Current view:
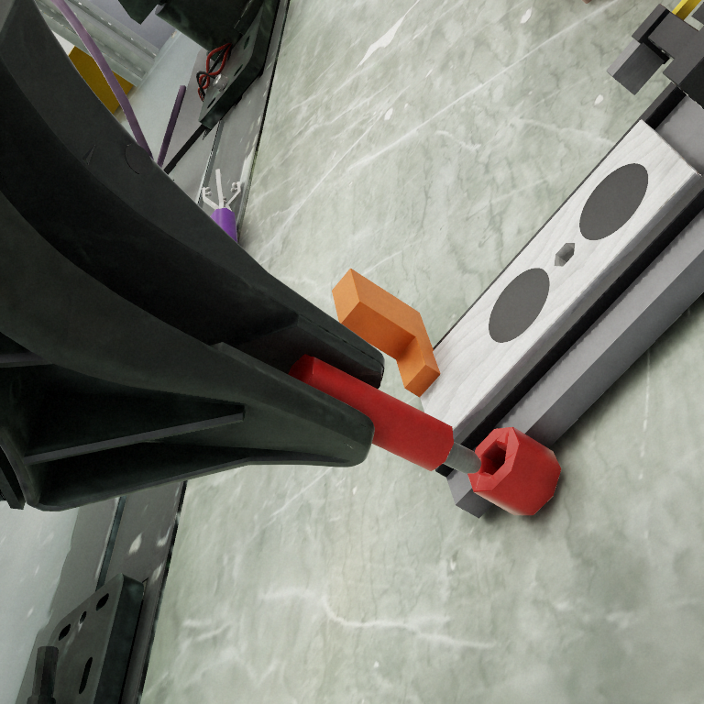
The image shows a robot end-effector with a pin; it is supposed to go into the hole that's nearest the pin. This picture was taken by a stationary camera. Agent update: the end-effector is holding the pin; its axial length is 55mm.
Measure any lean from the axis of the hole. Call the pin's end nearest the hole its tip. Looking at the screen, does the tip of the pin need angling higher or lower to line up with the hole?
Lower

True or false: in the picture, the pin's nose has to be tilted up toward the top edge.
False

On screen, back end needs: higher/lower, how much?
Higher, 3°

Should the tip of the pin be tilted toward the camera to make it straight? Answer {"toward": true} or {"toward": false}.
{"toward": true}

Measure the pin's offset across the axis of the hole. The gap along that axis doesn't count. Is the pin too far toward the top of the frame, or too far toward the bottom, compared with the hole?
Too far toward the bottom

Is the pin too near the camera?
Yes

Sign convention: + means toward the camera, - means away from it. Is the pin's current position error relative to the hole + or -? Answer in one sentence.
The error is +.
